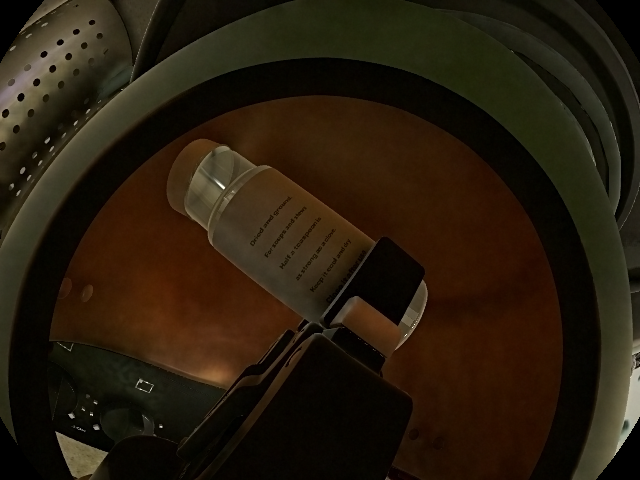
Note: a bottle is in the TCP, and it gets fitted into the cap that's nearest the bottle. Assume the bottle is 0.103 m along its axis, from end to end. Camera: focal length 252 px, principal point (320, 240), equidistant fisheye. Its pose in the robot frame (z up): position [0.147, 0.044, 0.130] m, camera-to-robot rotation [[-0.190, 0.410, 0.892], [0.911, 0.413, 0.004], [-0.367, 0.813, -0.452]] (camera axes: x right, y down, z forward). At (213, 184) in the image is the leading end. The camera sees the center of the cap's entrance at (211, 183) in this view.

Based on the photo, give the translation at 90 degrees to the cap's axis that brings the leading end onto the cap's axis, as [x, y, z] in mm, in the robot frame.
[6.1, 0.0, -3.1]

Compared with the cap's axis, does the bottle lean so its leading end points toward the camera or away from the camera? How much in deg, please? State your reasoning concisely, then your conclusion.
If it were straight, the bottle would be seen about 63° from end-on
It's seen about 62° from end-on
Its tail end leans 63 - 62 = 1° toward the camera, so its leading end points away from the camera
Final answer: Away, 1°

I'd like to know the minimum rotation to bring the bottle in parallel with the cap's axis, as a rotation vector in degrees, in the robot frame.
[-12, 0, 4]

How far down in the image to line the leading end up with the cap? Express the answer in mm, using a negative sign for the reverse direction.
0.2

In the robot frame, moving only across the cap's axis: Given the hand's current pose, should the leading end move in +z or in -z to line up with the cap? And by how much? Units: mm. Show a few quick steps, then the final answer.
Move down in the image ≈ 0.2 mm, along [0.48, 0.00, 0.88]
Move away from the camera ≈ 6.8 mm, along [0.88, 0.00, -0.48]
z: 0.2 × 0.88 + 6.8 × -0.48 = -3.1 mm
Final answer: -z, 3.1 mm

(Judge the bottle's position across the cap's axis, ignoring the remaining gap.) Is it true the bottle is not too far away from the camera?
Yes

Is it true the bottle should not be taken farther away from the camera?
No

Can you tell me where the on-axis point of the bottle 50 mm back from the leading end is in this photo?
(299, 250)

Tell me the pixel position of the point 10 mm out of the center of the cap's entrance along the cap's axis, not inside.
(228, 191)

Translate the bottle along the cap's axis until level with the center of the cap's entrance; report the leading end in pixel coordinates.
(205, 180)

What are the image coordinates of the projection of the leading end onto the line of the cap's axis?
(219, 187)
